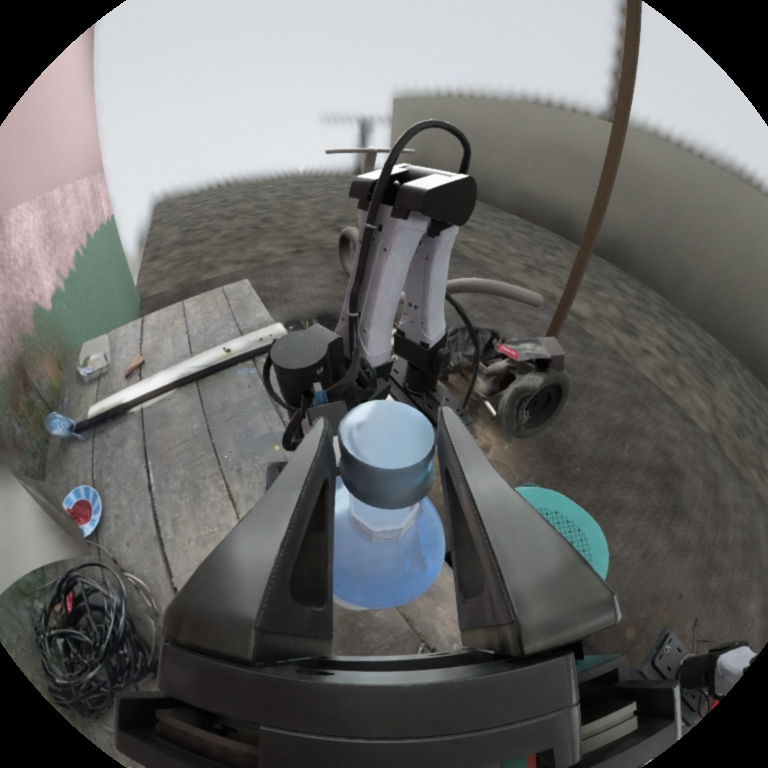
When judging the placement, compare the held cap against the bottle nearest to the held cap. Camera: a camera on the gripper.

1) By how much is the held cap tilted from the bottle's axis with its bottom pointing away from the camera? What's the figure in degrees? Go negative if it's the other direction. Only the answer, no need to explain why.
-5

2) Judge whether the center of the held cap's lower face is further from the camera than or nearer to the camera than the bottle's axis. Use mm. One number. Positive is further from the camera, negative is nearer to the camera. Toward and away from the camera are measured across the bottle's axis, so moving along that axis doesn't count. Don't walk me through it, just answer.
+4.4

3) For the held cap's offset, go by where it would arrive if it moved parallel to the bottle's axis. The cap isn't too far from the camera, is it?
Yes, it is.
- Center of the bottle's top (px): (384, 498)
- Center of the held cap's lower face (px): (387, 468)
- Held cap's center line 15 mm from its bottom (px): (390, 442)
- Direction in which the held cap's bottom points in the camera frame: [-0.05, 0.77, 0.64]
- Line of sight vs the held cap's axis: 35 degrees
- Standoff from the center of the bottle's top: 15.9 mm
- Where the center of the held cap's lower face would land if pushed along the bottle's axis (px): (384, 488)
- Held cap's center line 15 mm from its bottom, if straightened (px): (390, 445)
